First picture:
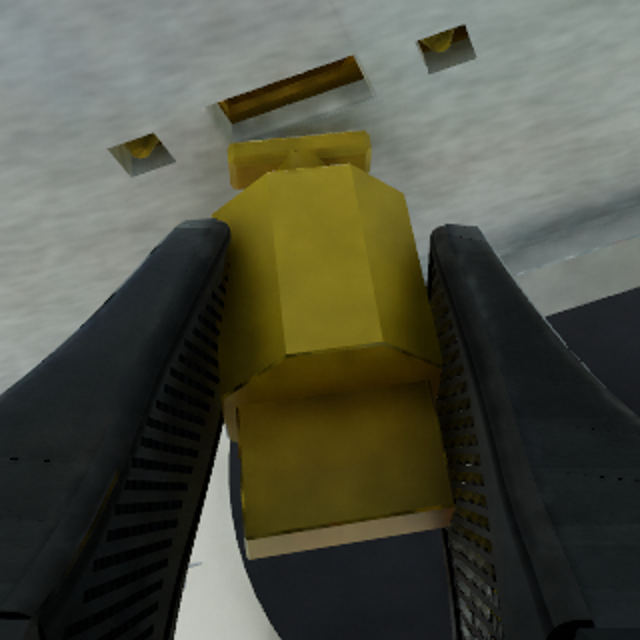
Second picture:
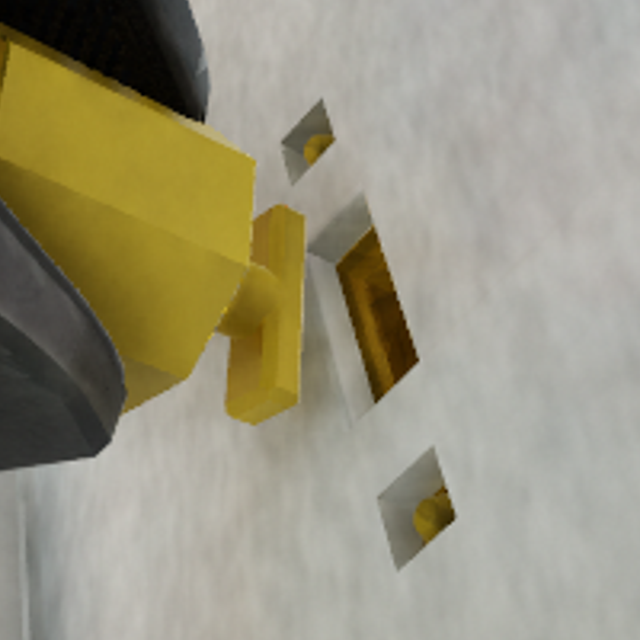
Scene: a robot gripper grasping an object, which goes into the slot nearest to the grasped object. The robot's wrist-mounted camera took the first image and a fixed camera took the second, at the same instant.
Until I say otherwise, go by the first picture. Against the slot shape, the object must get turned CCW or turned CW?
CCW

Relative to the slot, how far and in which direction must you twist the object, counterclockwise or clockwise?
Twist it 20° counterclockwise.

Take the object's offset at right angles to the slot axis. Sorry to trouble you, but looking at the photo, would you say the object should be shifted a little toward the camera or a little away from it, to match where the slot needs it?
toward

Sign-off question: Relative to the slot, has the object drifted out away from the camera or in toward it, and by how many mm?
Out away from the camera, 6 mm
